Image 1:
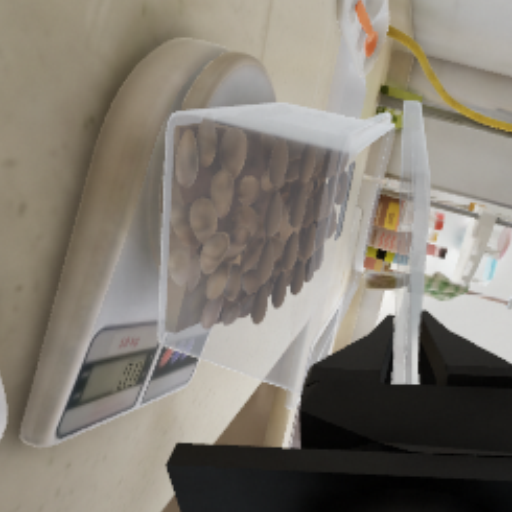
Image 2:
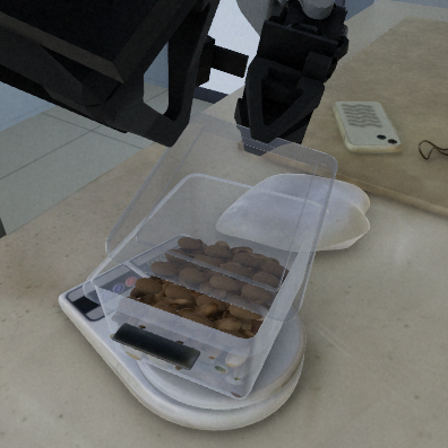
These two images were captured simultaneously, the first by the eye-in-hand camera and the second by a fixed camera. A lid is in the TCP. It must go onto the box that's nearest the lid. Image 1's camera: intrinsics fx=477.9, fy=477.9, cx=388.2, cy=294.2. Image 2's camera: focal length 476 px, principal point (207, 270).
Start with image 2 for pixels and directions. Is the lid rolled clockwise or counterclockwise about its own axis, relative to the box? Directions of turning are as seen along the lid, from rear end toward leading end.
counterclockwise

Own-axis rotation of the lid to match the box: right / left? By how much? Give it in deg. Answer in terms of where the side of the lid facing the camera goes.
7° left

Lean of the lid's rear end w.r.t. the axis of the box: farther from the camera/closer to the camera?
closer

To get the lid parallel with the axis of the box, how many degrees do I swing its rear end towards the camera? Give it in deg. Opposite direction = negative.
-9

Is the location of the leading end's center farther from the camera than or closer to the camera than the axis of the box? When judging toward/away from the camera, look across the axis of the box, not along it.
farther

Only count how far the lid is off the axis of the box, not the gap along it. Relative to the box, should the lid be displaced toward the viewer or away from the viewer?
Toward the viewer

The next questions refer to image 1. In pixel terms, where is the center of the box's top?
(357, 240)

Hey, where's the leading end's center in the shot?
(397, 247)

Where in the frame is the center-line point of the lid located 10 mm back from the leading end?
(416, 248)

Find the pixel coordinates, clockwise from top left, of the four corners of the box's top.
(353, 150), (395, 122), (358, 282), (301, 408)

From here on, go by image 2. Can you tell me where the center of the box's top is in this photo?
(216, 240)

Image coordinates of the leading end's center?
(233, 206)

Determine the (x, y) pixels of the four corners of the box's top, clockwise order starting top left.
(192, 171), (326, 204), (254, 346), (83, 284)

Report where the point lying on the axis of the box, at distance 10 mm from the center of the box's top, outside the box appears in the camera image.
(216, 229)

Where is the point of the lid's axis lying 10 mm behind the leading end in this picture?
(236, 195)

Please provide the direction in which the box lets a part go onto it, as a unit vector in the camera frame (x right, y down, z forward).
[0.00, 0.74, 0.68]

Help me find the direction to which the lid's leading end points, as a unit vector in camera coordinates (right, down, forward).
[-0.14, 0.61, 0.78]

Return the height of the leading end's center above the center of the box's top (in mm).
23.9

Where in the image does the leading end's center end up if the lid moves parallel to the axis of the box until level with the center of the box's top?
(232, 232)

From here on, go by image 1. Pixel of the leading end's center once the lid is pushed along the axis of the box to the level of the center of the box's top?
(355, 236)

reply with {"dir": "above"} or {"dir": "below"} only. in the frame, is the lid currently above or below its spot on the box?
{"dir": "above"}

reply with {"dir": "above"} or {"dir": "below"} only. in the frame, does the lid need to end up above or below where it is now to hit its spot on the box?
{"dir": "below"}

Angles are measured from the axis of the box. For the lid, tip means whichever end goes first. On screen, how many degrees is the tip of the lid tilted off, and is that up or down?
13°, down

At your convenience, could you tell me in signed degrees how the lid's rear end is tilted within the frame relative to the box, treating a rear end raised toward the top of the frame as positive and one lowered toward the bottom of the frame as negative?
+13°
